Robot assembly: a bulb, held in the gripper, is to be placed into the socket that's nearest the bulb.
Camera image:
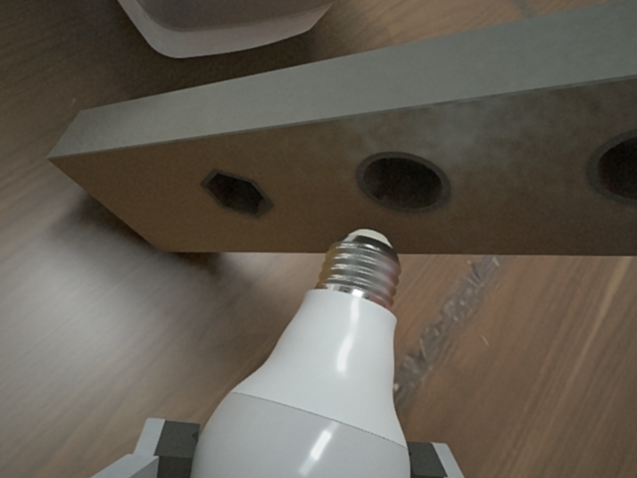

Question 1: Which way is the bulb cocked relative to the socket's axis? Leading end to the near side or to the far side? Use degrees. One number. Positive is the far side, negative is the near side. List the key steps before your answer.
If it were straight, the bulb would be seen about 59° from end-on
It's seen about 65° from end-on
Its tail end leans 65 - 59 = 6° to the far side, so its leading end points to the near side
Final answer: -6
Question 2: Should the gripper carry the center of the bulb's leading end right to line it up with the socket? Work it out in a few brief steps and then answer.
Leading end at (372, 232), socket at (402, 184)
Gap along the axis ≈ 17.3 mm
Pushed straight in, it lands at (384, 191)
Its miss has a component of 15.7 px left
Scale that way ≈ 2.9 px/mm
Offset = 15.7 / 2.9 = 5.4 mm
Final answer: yes
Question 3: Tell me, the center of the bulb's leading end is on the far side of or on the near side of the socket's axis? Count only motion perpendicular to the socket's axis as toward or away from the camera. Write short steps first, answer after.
Leading end at (372, 232), socket at (402, 184)
Gap along the axis ≈ 17.3 mm
Pushed straight in, it lands at (384, 191)
Its miss has a component of 11.6 px to the far side
Scale that way ≈ 1.73 px/mm
Offset = 11.6 / 1.73 = 6.7 mm
Final answer: far side
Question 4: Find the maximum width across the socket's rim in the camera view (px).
81 px
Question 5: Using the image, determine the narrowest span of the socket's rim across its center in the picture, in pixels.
49 px
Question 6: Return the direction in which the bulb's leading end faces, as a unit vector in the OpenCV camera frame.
[0.28, -0.87, 0.39]
